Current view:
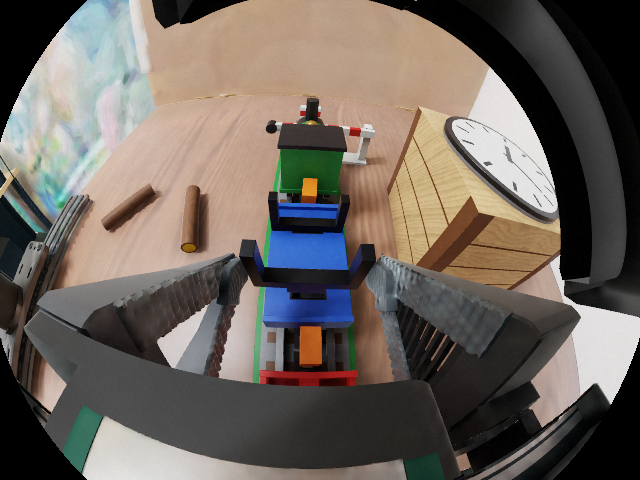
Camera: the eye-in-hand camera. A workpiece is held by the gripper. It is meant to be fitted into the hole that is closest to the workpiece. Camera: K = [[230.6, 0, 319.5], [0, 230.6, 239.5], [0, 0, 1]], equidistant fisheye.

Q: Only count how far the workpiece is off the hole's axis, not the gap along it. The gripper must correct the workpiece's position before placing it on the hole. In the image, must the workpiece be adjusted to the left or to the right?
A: To the right
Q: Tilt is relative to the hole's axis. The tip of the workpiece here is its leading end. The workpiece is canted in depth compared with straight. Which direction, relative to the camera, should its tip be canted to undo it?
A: Toward the camera
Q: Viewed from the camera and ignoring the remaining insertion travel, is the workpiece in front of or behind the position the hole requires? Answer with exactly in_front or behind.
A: in_front
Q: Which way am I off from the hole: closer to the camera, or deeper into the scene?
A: Closer to the camera.
